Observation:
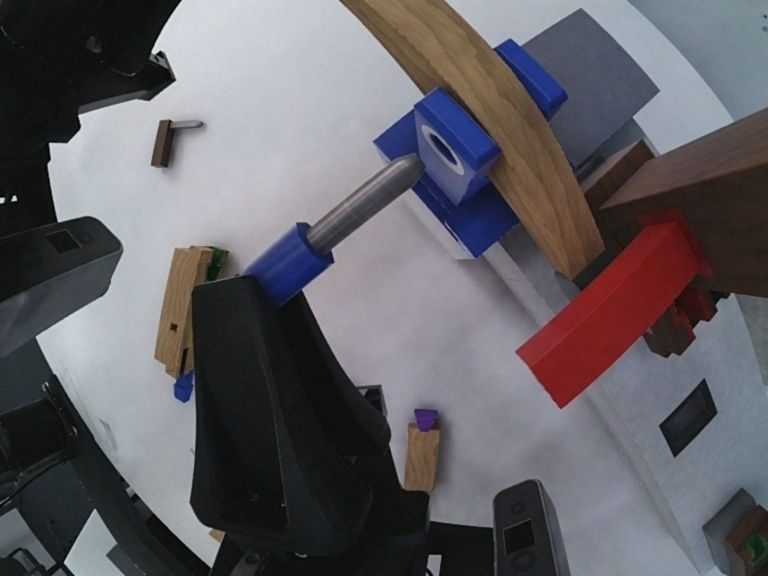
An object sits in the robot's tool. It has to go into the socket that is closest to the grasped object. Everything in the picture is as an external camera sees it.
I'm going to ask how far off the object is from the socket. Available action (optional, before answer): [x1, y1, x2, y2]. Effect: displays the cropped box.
[340, 110, 500, 270]
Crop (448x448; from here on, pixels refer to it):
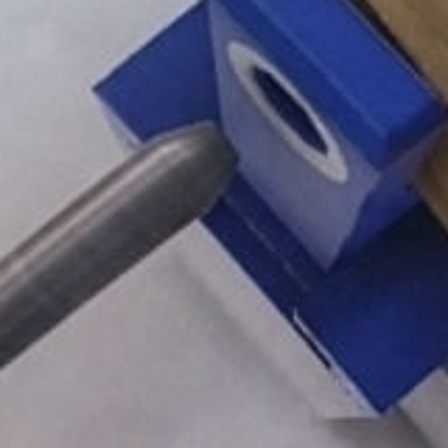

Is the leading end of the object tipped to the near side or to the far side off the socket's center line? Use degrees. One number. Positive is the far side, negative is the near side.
-7

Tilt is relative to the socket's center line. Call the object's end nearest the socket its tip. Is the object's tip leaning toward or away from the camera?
It's leaning toward the camera.

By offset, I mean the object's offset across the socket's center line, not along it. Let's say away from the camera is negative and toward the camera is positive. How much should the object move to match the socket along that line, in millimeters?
+3.5 mm

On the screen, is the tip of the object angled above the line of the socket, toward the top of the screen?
No

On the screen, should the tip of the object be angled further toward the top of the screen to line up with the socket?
Yes

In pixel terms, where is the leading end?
[227, 139]

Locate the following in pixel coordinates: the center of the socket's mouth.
[288, 111]

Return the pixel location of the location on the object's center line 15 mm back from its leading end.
[92, 242]

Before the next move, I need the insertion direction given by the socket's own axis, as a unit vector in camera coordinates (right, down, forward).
[0.76, -0.63, -0.16]

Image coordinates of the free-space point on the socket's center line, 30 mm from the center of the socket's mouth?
[16, 340]

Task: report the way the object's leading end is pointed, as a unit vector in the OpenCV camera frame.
[0.78, -0.56, -0.28]

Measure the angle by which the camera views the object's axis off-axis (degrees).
89°

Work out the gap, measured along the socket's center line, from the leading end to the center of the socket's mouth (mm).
5.0 mm

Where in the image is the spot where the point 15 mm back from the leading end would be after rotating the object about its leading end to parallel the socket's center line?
[96, 249]

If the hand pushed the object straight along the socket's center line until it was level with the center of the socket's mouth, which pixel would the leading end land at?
[270, 104]
